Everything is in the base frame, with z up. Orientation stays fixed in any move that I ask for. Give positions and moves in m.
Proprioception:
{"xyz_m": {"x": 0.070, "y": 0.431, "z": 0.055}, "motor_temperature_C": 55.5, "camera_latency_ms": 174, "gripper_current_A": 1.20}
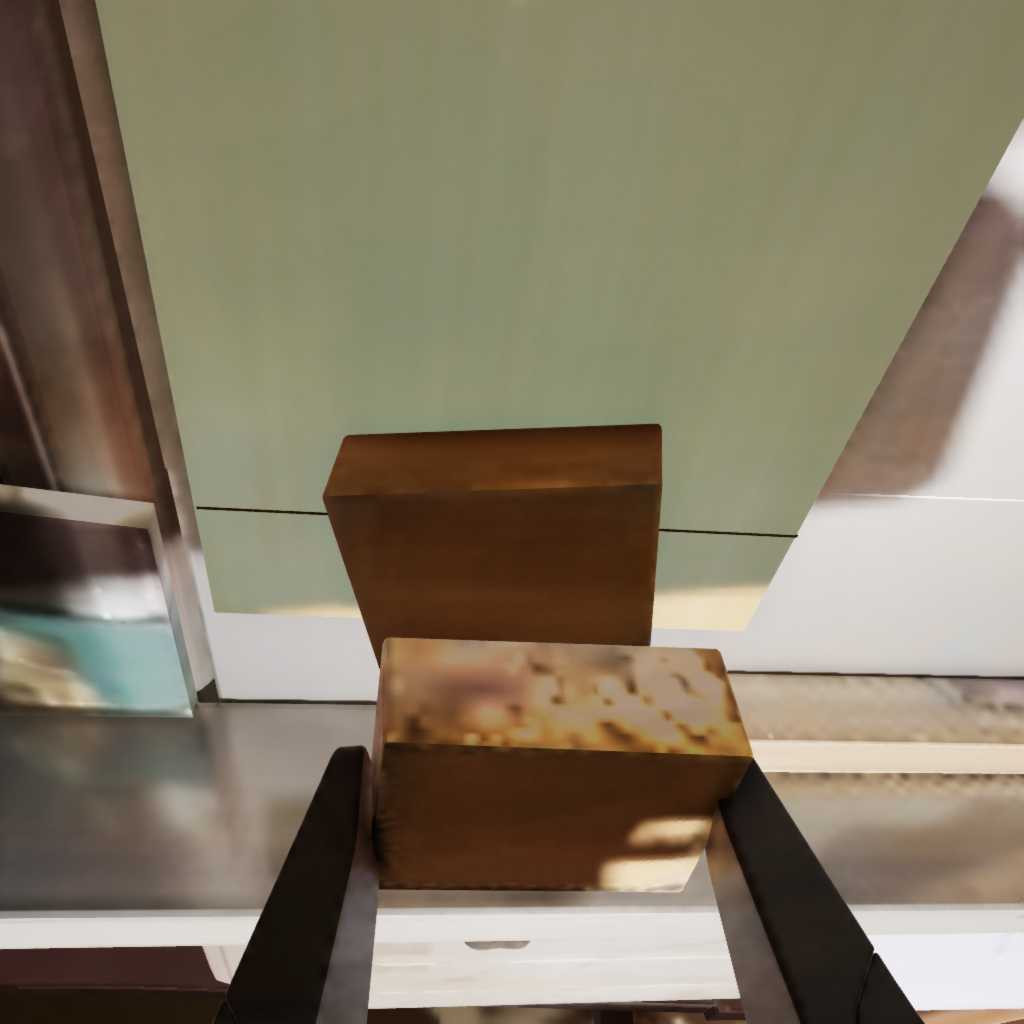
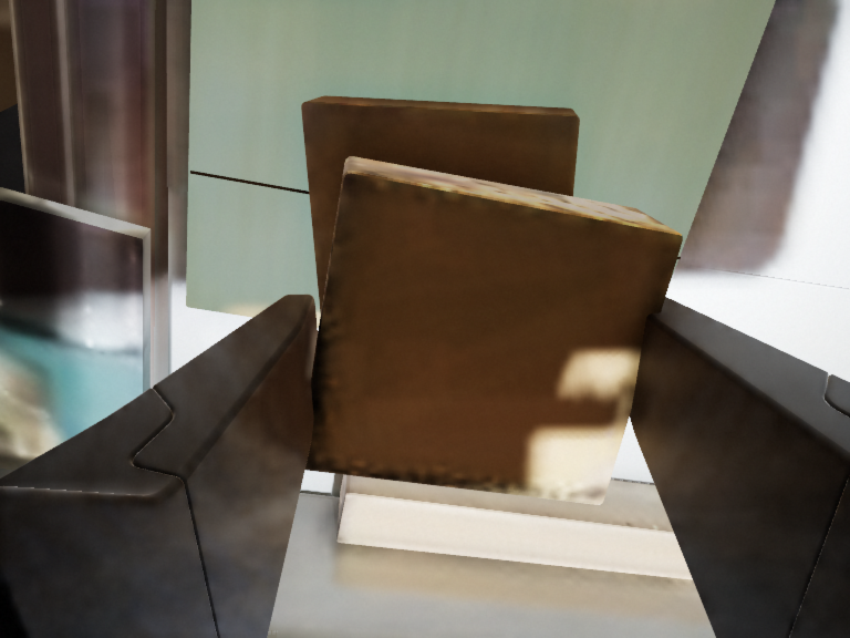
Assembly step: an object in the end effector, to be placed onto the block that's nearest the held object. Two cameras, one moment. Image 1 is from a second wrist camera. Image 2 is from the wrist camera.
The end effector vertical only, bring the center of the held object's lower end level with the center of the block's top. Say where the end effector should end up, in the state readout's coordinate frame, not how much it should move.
{"x": 0.070, "y": 0.431, "z": 0.035}
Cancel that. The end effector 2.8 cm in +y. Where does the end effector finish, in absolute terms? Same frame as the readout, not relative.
{"x": 0.070, "y": 0.459, "z": 0.055}
